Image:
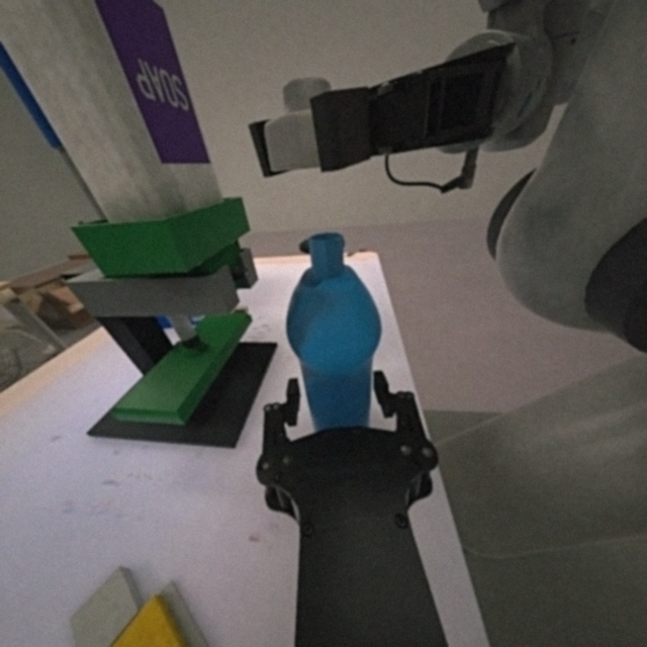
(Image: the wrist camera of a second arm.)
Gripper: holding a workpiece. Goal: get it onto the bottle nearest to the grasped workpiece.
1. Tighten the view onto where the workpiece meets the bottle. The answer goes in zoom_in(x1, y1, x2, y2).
zoom_in(130, 0, 430, 300)
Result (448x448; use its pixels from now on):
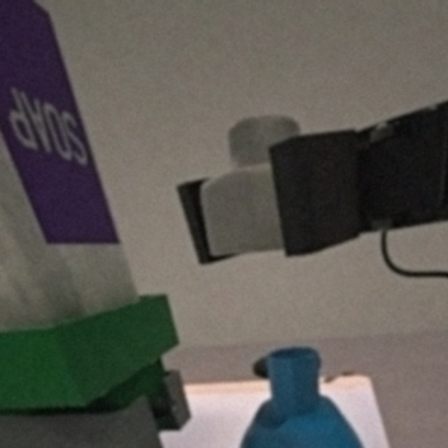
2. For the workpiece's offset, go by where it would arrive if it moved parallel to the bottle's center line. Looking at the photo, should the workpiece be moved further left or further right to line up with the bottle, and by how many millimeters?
Further right, 3.2 mm
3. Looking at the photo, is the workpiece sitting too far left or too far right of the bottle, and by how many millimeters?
Too far left, 3.2 mm
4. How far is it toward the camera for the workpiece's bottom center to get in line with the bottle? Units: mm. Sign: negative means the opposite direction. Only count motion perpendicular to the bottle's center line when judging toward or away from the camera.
-8.7
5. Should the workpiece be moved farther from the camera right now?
Yes
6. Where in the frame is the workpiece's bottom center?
[272, 250]
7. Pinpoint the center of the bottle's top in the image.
[292, 353]
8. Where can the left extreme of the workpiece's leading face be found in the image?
[212, 256]
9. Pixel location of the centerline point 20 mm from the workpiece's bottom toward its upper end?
[264, 148]
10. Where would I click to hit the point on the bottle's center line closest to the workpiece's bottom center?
[284, 249]
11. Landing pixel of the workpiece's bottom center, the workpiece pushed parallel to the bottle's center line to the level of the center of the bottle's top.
[283, 360]
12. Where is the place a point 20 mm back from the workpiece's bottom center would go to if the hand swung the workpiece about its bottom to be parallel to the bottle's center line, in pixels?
[263, 148]
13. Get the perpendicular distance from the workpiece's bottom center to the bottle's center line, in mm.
9.3 mm
